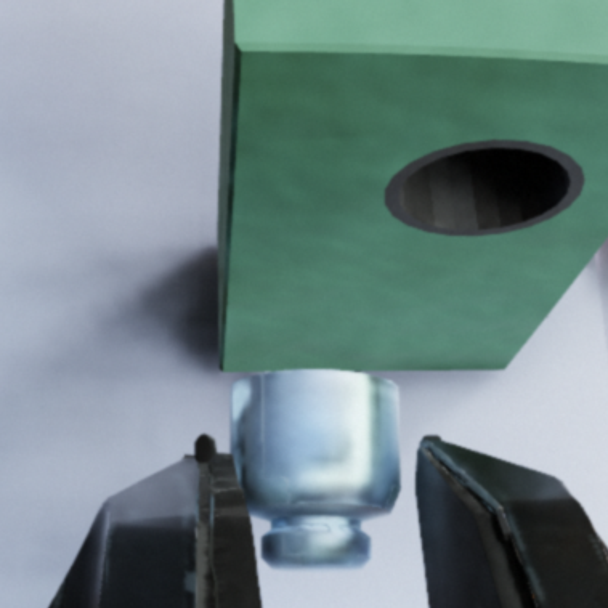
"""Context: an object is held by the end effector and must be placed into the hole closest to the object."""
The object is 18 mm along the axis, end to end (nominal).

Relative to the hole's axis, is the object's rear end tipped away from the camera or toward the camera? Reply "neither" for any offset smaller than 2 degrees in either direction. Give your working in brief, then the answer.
If it were straight, the object would be seen about 72° from end-on
It's seen about 76° from end-on
Its rear end leans 76 - 72 = 4° away from the camera, so its leading end points toward the camera
Final answer: away
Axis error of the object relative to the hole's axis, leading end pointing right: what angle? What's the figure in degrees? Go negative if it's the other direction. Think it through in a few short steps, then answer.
Leading end at [314, 388]
10 mm back along its center line: [315, 485]
If it were straight, that would be at [317, 484]
The difference has a component of 2.9 px left
At about 9.95 px/mm, that's 2.9 / 9.95 = 0.3 mm
Its rear end leans asin(0.3 / 10) = 2° that way, so its leading end points right
Final answer: +2
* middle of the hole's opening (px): [485, 191]
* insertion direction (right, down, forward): [0.00, -0.94, 0.33]
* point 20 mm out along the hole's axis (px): [506, 366]
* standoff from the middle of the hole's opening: 20.8 mm
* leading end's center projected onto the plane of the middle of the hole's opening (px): [304, 207]
